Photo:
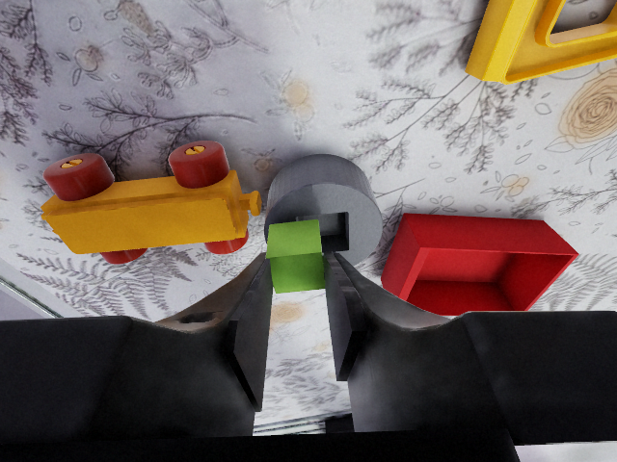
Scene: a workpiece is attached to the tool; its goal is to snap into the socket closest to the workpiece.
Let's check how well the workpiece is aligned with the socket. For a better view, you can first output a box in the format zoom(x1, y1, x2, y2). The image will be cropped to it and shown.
zoom(210, 130, 390, 310)
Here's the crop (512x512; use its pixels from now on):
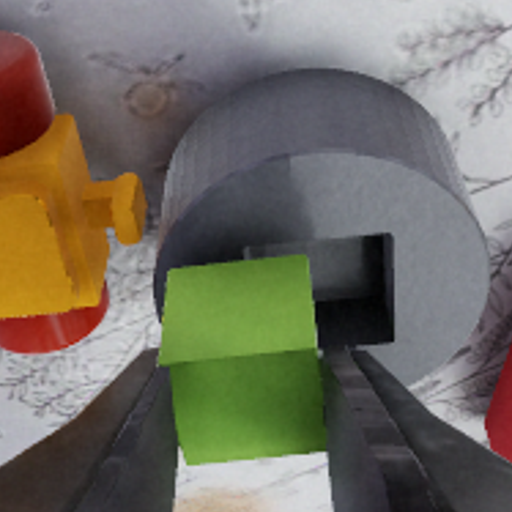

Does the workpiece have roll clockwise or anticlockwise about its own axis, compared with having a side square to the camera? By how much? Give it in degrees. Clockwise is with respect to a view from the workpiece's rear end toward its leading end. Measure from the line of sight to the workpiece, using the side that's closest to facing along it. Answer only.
anticlockwise, 7°

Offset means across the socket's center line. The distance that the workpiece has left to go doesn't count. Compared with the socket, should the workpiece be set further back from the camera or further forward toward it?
Further back

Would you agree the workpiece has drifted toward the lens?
Yes

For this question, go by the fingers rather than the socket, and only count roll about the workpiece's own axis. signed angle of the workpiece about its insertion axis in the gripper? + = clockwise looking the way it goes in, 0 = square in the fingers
-7°

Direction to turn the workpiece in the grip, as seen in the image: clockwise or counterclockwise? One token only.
clockwise
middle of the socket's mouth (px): [322, 297]
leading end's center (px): [246, 312]
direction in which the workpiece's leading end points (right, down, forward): [-0.04, -0.62, 0.78]
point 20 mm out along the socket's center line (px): [330, 372]
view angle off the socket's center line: 40°
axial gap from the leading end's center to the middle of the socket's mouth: 4.4 mm
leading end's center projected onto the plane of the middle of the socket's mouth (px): [246, 297]
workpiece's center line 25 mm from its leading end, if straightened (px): [246, 413]
